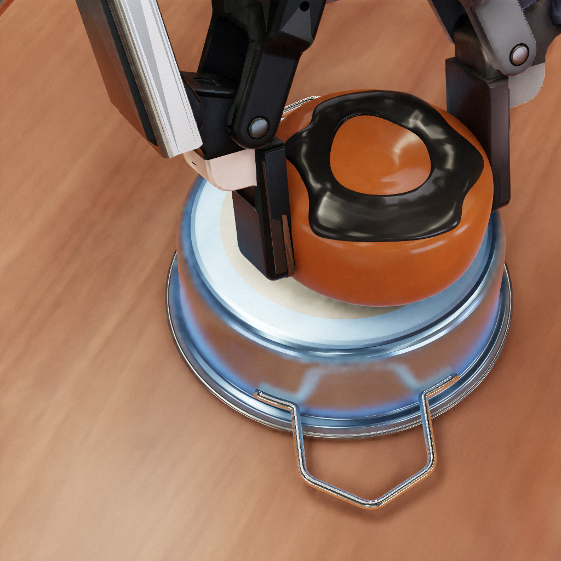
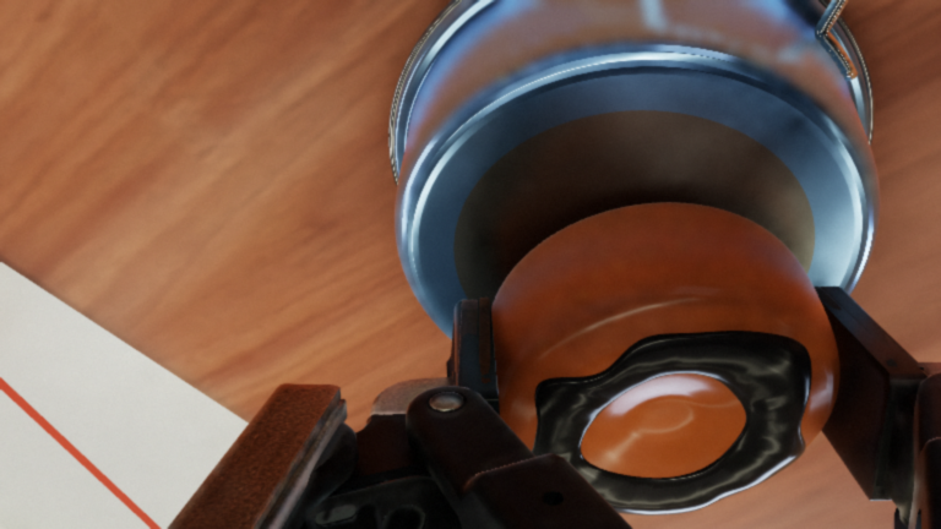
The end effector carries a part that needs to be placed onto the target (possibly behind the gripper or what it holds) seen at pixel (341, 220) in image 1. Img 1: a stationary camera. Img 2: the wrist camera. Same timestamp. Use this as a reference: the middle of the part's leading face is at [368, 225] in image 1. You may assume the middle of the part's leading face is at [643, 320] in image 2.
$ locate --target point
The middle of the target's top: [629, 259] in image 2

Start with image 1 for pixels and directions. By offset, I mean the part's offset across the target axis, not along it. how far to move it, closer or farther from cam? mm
farther, 7 mm
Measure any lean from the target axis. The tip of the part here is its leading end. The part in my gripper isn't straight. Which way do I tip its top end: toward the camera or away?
Toward the camera.
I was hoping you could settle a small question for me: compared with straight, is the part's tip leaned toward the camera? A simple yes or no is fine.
Yes
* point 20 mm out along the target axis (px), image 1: [342, 171]
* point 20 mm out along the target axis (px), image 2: [634, 339]
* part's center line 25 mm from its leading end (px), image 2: [667, 427]
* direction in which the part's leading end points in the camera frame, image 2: [-0.01, -0.67, 0.74]
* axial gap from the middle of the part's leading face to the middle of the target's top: 6 mm
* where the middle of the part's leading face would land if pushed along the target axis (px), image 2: [641, 295]
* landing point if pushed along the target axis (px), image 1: [367, 240]
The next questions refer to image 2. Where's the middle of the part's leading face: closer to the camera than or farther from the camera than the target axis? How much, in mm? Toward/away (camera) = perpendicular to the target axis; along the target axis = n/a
farther, 10 mm
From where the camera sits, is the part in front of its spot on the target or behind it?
behind
